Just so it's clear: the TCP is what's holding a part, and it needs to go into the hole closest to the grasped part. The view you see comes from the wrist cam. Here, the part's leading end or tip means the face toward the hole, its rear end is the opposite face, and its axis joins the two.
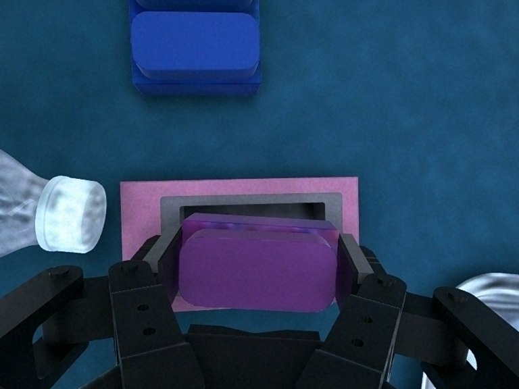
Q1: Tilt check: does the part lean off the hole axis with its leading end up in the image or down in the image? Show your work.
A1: Leading end at (260, 250)
30 mm back along its center line: (259, 270)
If it were straight, that would be at (269, 263)
The difference has a component of 6.2 px down in the image
At about 2.69 px/mm, that's 6.2 / 2.69 = 2.3 mm
Its rear end leans asin(2.3 / 30) = 4° that way, so its leading end points up in the image
Final answer: Up
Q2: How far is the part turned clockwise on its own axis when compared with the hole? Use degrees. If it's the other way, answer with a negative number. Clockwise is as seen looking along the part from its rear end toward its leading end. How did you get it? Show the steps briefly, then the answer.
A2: Across its leading end, its midline runs from (192, 246) to (328, 254)
Matched to the hole, that would run from (191, 251) to (328, 249)
So it's rolled about 4° clockwise
Final answer: 4
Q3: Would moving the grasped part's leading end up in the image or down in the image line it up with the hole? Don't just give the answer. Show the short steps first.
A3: Leading end at (260, 250), hole at (254, 243)
Gap along the axis ≈ 4.8 mm
Pushed straight in, it lands at (258, 248)
Its miss has a component of 5.1 px down in the image
Scale that way ≈ 2.15 px/mm
Offset = 5.1 / 2.15 = 2.4 mm
Final answer: Up
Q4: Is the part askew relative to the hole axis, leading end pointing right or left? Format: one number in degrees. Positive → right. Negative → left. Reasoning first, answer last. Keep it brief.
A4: Leading end at (260, 250)
30 mm back along its center line: (259, 270)
If it were straight, that would be at (269, 263)
The difference has a component of 9.8 px left
At about 2.69 px/mm, that's 9.8 / 2.69 = 3.6 mm
Its rear end leans asin(3.6 / 30) = 7° that way, so its leading end points right
Final answer: 7
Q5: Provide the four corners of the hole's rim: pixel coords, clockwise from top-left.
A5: (179, 206), (325, 201), (326, 278), (181, 286)
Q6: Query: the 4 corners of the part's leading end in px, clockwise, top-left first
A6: (193, 212), (330, 220), (325, 287), (190, 279)
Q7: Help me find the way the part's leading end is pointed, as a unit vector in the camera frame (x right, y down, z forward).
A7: [0.01, -0.10, 1.00]
